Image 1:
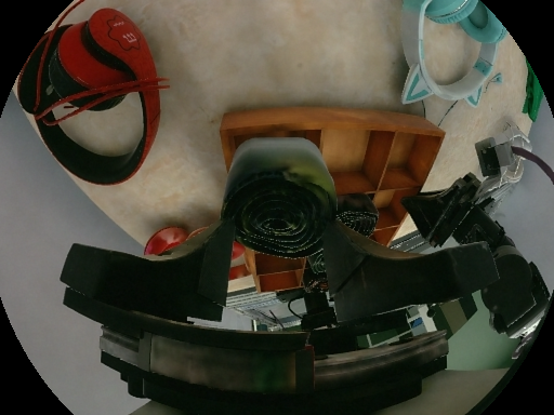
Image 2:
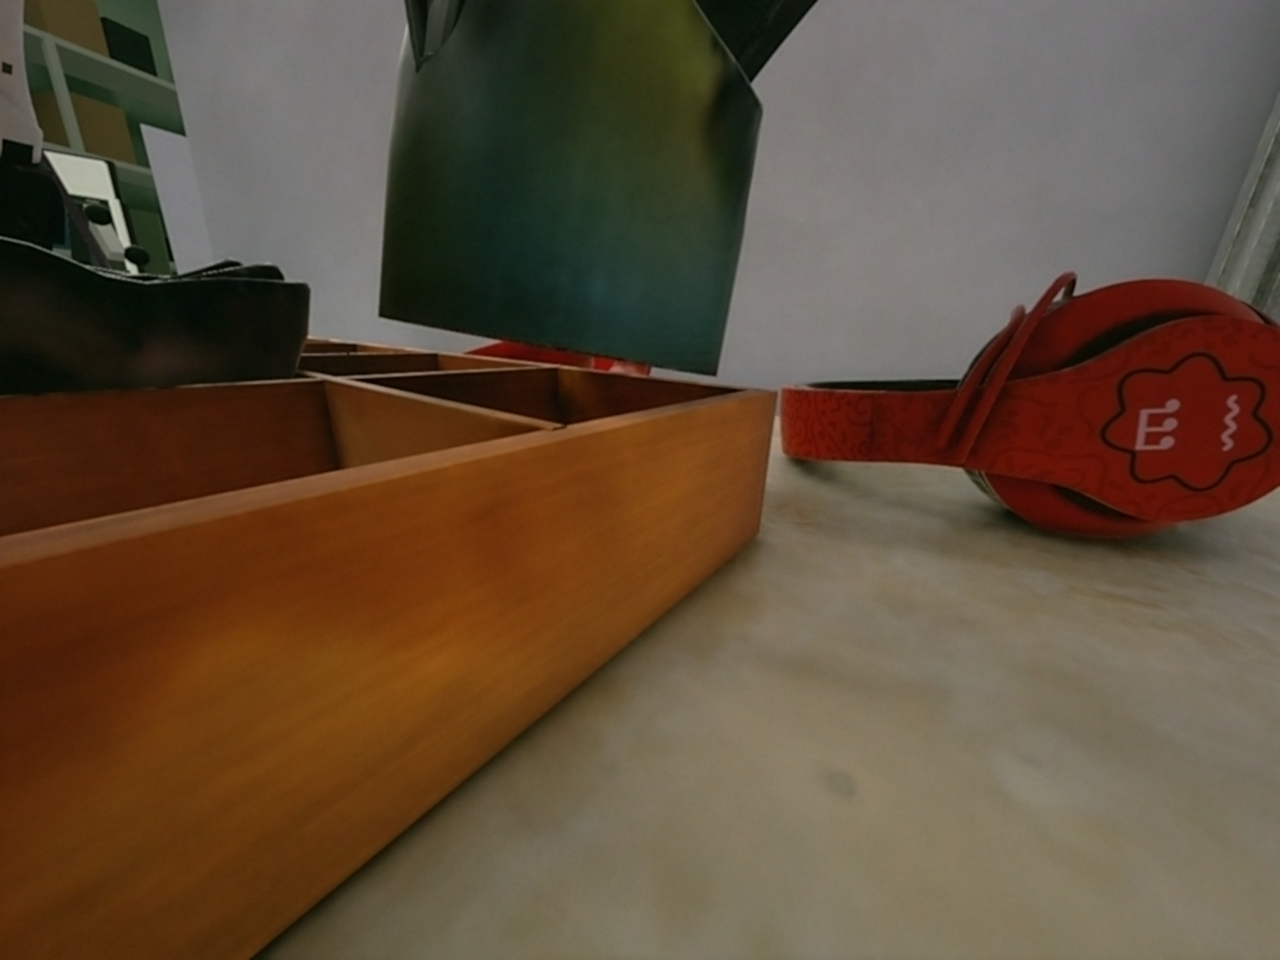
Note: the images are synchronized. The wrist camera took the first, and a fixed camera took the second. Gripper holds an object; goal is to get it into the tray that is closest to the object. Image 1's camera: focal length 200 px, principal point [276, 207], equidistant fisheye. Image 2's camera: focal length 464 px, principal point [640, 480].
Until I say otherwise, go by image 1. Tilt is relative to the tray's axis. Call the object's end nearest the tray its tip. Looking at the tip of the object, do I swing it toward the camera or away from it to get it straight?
Toward
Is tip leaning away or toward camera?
away
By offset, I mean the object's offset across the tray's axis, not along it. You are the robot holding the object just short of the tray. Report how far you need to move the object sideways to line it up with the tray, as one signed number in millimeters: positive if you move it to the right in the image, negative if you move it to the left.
+1 mm
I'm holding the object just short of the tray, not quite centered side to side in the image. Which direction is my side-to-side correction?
Rightward.
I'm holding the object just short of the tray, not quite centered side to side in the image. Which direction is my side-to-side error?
Leftward.
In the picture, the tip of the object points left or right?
right
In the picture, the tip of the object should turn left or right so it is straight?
left
